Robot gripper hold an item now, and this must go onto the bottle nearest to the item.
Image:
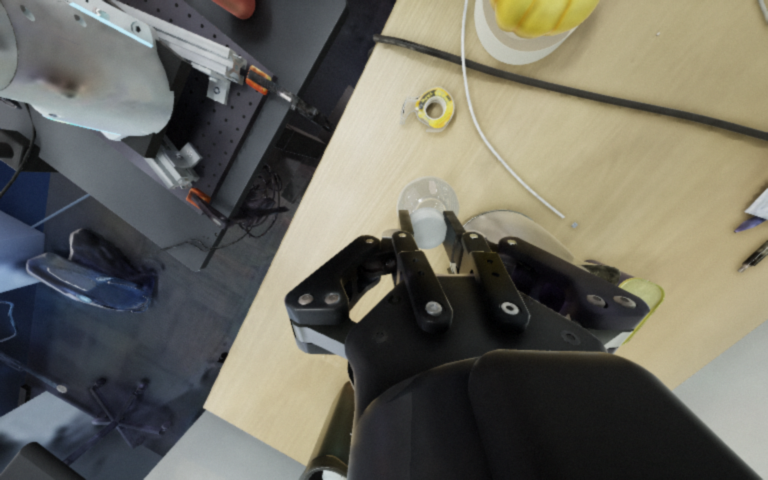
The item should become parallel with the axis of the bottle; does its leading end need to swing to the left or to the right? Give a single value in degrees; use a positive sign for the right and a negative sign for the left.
5.8

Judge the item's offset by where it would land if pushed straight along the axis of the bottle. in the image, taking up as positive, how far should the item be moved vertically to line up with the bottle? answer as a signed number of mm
+4 mm

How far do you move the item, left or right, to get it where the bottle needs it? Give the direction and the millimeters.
6 mm right

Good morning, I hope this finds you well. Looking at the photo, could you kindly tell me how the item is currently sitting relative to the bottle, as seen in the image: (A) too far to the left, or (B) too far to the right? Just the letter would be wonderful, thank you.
A

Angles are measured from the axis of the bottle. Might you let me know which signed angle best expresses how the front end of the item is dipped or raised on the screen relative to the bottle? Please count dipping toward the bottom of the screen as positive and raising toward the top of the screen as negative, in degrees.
-17.9°

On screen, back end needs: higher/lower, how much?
Higher, 17.9°
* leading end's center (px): [425, 225]
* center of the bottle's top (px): [430, 213]
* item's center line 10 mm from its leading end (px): [427, 232]
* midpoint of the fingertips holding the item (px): [424, 221]
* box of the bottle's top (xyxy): [415, 198, 445, 228]
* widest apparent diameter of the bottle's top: 30 px
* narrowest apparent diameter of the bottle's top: 29 px
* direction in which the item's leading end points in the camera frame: [0.01, -0.54, 0.84]
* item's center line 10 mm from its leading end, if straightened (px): [426, 228]
